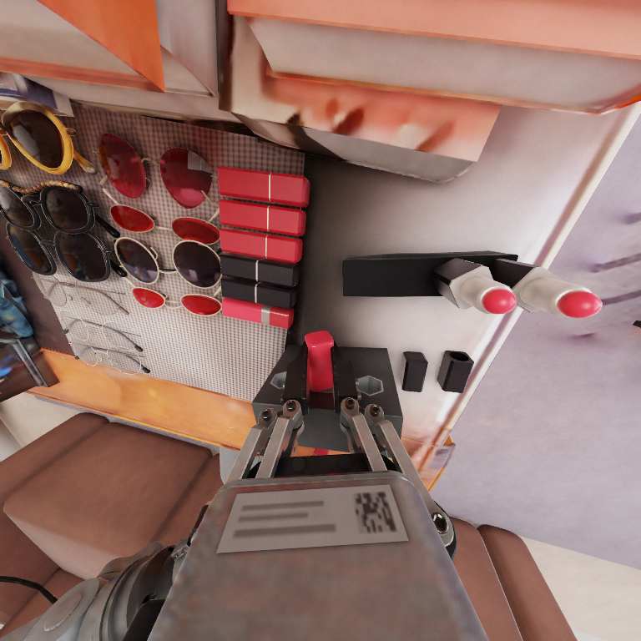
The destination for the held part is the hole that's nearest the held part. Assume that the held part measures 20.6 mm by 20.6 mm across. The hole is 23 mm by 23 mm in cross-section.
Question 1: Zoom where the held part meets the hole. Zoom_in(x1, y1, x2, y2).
zoom_in(260, 300, 370, 410)
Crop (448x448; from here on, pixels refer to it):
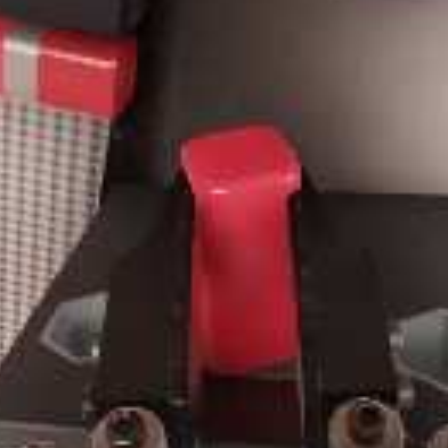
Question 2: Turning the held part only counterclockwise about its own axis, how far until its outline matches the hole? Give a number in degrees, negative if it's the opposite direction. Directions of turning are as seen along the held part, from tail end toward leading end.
-25
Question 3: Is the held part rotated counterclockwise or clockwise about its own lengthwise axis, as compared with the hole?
Counterclockwise
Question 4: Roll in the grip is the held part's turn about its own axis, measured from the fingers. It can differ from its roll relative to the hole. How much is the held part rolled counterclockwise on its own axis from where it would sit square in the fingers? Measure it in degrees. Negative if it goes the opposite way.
14
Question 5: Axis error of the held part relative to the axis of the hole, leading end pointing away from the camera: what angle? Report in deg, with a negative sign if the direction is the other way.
4
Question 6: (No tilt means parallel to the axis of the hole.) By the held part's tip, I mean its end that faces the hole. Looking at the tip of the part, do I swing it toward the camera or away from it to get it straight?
Toward
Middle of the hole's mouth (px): (264, 335)
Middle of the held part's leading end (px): (250, 331)
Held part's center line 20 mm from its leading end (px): (246, 259)
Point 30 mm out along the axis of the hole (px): (255, 217)
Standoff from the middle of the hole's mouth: 1 mm
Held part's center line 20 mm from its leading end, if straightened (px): (244, 255)
